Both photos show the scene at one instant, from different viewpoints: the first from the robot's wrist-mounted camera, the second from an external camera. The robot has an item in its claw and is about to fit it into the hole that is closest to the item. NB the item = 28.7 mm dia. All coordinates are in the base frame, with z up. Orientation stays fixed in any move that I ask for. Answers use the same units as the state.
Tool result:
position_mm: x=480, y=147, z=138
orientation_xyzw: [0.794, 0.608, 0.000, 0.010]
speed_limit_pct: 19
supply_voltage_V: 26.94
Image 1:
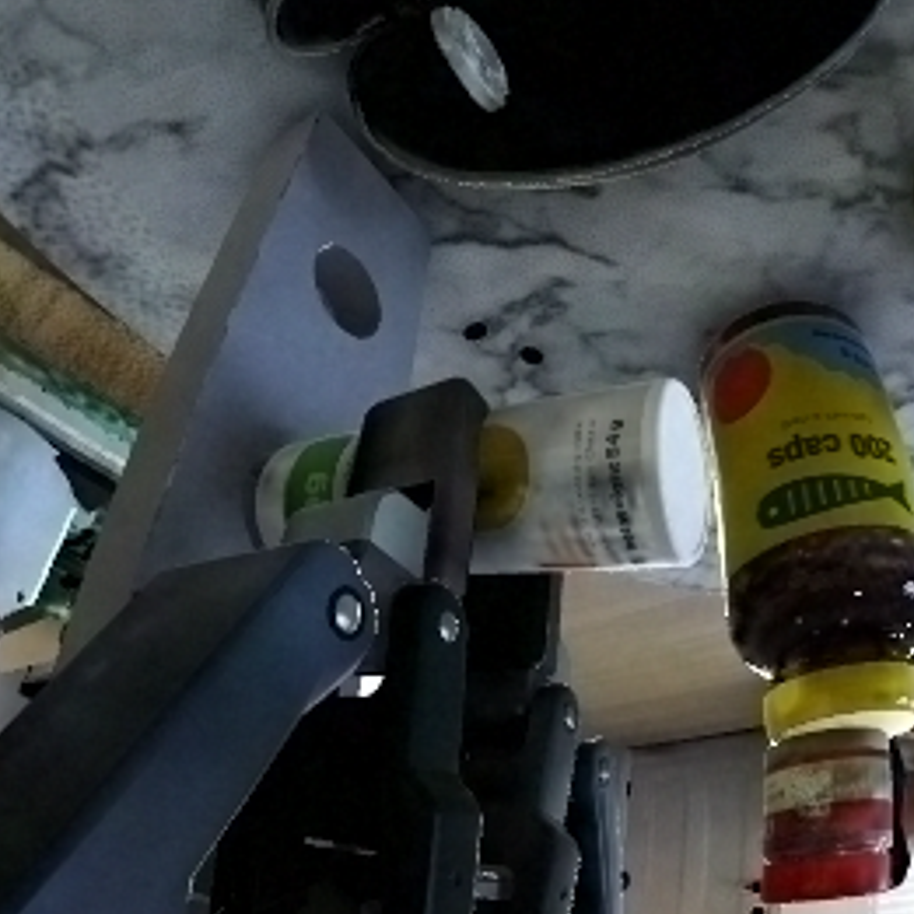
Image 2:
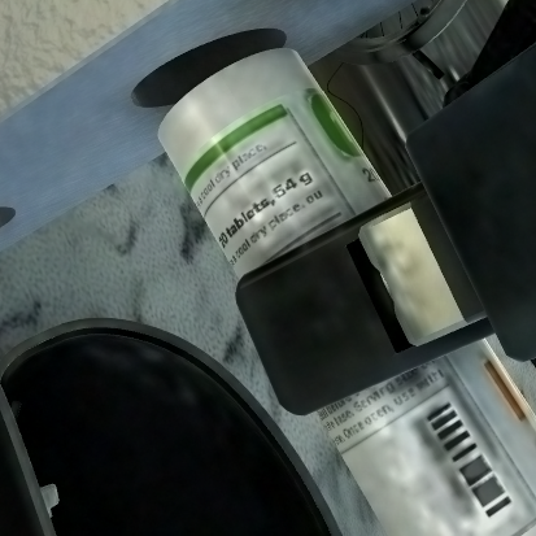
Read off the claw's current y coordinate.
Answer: 147
